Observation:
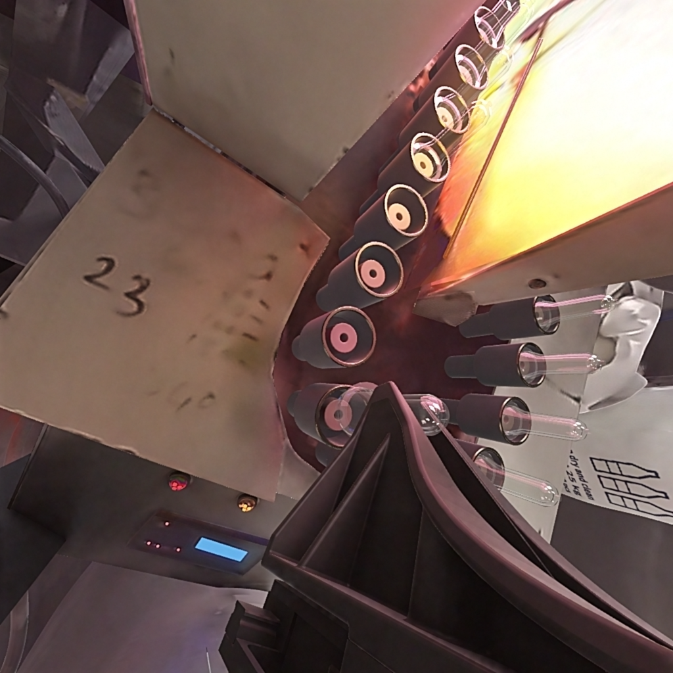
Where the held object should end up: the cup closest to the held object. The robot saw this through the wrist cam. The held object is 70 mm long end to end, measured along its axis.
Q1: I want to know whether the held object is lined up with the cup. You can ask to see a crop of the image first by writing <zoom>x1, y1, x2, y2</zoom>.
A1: <zoom>280, 330, 490, 540</zoom>
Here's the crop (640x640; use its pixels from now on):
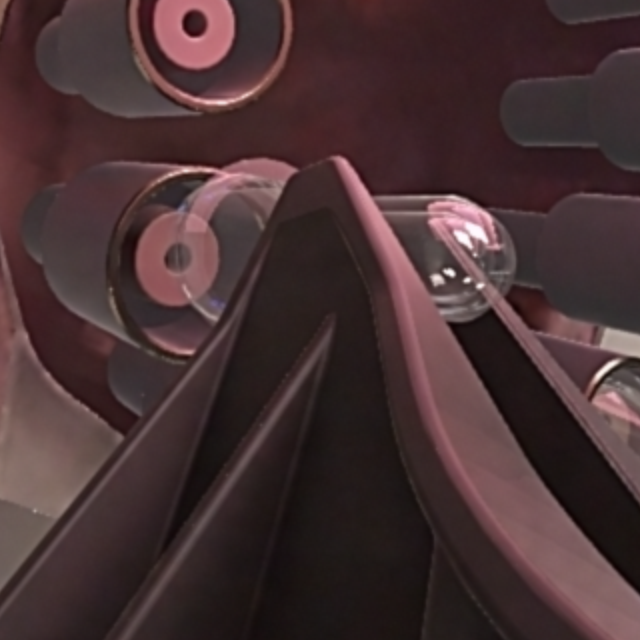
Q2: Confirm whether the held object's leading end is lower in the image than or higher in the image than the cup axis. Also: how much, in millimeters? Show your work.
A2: Leading end at [227, 248], cup at [197, 264]
Gap along the axis ≈ 16.6 mm
Pushed straight in, it lands at [189, 239]
Its miss has a component of 22.1 px toward the top of the picture
Scale that way ≈ 5.07 px/mm
Offset = 22.1 / 5.07 = 4.4 mm
So: Higher, 4.4 mm
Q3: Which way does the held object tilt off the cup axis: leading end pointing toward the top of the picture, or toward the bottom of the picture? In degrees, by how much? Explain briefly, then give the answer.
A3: Leading end at [227, 248]
50 mm back along its center line: [398, 255]
If it were straight, that would be at [399, 289]
The difference has a component of 32.4 px toward the top of the picture
At about 7.41 px/mm, that's 32.4 / 7.41 = 4.4 mm
Its rear end leans asin(4.4 / 50) = 5° that way, so its leading end points toward the bottom of the picture
So: Down, 5°
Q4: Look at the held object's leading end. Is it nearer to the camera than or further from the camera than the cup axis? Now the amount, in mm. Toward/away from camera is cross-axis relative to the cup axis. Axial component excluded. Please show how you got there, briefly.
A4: Leading end at [227, 248], cup at [197, 264]
Gap along the axis ≈ 16.6 mm
Pushed straight in, it lands at [189, 239]
Its miss has a component of 13.7 px nearer to the camera
Scale that way ≈ 4.41 px/mm
Offset = 13.7 / 4.41 = 3.1 mm
So: Nearer, 3.1 mm
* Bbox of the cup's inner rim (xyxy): [120, 180, 268, 351]
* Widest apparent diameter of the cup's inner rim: 172 px
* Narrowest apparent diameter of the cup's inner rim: 148 px
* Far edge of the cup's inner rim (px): [267, 282]
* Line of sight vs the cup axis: 27°
